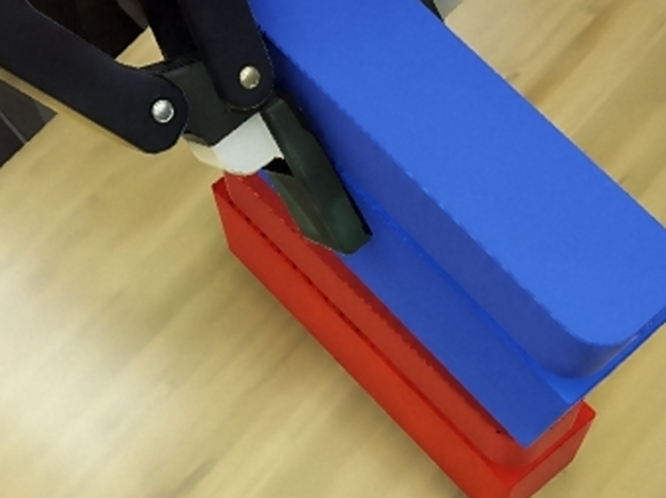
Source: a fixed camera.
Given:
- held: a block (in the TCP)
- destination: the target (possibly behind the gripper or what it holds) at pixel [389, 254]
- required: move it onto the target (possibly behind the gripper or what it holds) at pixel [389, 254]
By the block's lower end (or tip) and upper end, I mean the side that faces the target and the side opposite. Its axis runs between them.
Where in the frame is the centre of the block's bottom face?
(388, 222)
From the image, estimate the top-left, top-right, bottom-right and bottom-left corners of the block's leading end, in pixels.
(177, 91), (268, 22), (619, 365), (525, 450)
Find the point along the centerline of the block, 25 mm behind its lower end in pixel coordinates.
(400, 173)
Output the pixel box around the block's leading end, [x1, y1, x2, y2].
[177, 22, 619, 450]
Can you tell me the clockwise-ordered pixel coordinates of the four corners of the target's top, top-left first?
(203, 145), (282, 86), (606, 381), (519, 456)
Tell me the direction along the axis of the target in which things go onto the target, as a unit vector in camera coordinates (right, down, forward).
[0.12, 0.38, 0.92]
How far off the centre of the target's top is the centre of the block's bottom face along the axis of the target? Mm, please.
16.1 mm
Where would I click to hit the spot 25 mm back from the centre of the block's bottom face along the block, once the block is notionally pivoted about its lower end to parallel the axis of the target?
(387, 163)
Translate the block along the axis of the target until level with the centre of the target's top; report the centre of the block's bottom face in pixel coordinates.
(388, 254)
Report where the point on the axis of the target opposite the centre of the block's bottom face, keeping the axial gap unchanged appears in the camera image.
(389, 221)
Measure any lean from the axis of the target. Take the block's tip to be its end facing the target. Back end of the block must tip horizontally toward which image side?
Left
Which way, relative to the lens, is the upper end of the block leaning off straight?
Toward the lens
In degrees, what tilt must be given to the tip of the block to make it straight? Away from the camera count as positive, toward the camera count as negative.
-6°
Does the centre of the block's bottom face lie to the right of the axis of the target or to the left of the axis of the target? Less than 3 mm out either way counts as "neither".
neither
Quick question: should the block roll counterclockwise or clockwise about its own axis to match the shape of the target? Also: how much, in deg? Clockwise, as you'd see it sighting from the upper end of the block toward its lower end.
Clockwise, 1°
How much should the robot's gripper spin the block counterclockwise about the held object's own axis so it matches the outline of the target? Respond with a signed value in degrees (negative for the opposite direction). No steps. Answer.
-1
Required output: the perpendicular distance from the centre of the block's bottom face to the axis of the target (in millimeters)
0.2 mm
